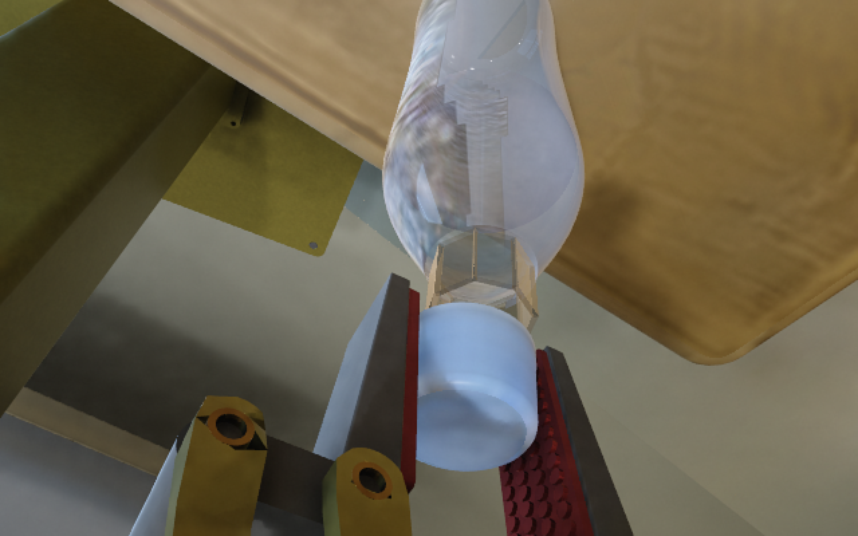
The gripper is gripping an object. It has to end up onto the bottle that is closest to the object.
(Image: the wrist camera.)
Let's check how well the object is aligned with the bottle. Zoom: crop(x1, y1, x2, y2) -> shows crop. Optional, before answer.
crop(310, 250, 570, 510)
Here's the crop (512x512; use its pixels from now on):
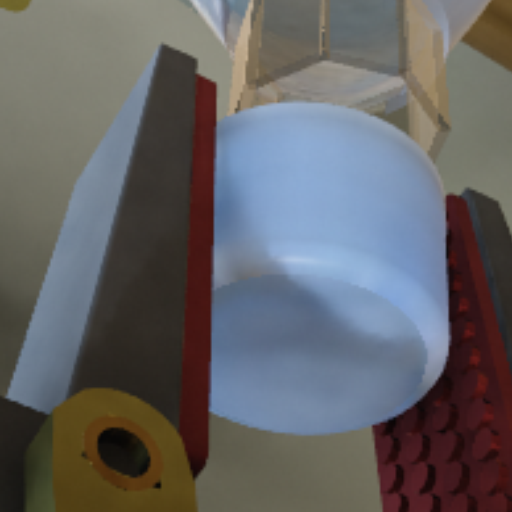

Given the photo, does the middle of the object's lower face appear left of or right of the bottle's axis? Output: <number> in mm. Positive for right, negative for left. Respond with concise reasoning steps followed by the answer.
Leading end at (306, 197), bottle at (336, 138)
Gap along the axis ≈ 6.0 mm
Pushed straight on, it lands at (307, 161)
Its miss has a component of 28.0 px left
Scale that way ≈ 8.43 px/mm
Offset = 28.0 / 8.43 = 3.3 mm
Final answer: -3.3

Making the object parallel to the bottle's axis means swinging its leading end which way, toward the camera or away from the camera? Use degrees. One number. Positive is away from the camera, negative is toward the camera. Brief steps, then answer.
Leading end at (306, 197)
20 mm back along its center line: (299, 337)
If it were straight, that would be at (299, 335)
The difference has a component of 2.0 px away from the camera
At about 6.1 px/mm, that's 2.0 / 6.1 = 0.3 mm
Its back end leans asin(0.3 / 20) = 1° that way, so its leading end points toward the camera
Final answer: +1

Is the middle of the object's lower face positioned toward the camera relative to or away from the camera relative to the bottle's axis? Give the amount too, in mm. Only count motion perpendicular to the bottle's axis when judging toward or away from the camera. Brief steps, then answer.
Leading end at (306, 197), bottle at (336, 138)
Gap along the axis ≈ 6.0 mm
Pushed straight on, it lands at (307, 161)
Its miss has a component of 24.5 px away from the camera
Scale that way ≈ 6.11 px/mm
Offset = 24.5 / 6.11 = 4.0 mm
Final answer: away, 4.0 mm

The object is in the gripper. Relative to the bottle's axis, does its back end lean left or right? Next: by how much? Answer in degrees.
0°
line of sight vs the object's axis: 47°
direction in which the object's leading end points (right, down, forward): [0.08, -0.63, 0.77]
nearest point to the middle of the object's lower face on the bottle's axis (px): (335, 173)
